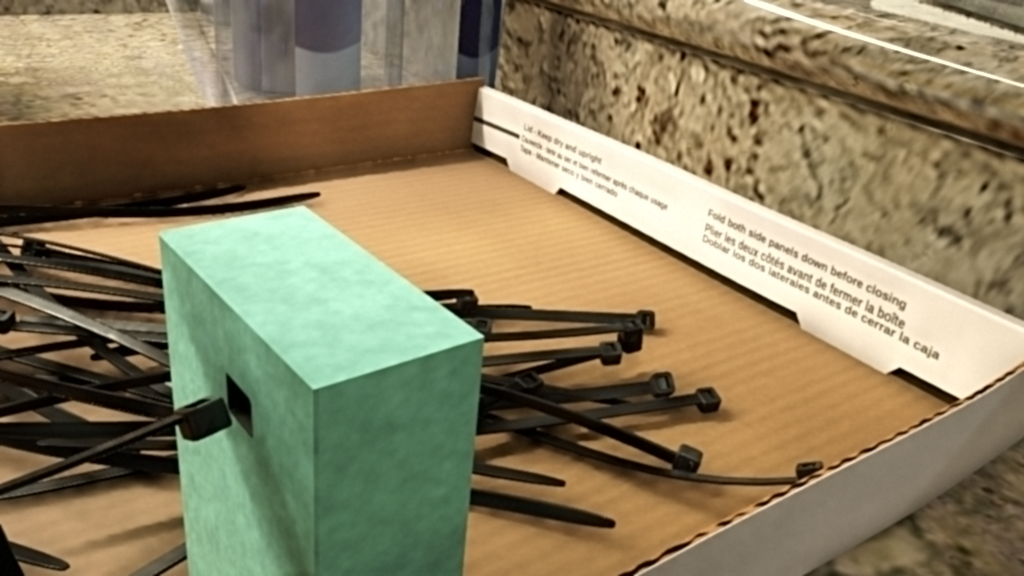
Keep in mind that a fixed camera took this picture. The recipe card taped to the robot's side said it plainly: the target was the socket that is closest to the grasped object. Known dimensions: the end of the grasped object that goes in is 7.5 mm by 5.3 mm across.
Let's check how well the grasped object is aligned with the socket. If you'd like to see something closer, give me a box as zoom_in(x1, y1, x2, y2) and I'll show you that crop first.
zoom_in(0, 280, 290, 570)
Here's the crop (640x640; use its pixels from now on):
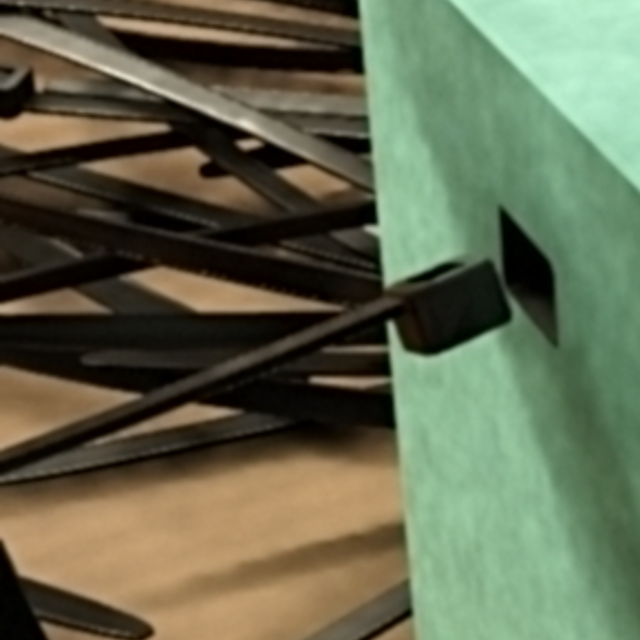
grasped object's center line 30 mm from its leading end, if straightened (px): (50, 418)
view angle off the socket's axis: 72°
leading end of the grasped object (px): (494, 284)
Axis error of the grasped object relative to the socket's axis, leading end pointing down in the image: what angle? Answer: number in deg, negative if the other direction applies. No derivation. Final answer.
-4
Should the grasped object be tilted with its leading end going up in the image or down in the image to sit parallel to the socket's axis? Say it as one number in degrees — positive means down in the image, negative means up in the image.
4
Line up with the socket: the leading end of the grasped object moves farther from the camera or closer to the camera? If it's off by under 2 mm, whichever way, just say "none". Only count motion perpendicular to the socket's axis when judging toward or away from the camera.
none
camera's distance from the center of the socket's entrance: 15.6 cm
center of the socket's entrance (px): (527, 275)
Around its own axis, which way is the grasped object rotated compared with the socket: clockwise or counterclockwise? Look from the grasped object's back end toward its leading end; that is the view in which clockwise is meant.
counterclockwise
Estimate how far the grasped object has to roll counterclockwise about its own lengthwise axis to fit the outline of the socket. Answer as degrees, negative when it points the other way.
-27
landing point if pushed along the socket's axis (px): (528, 274)
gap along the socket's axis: 2.6 mm
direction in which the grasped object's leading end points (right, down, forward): [0.77, -0.29, 0.58]
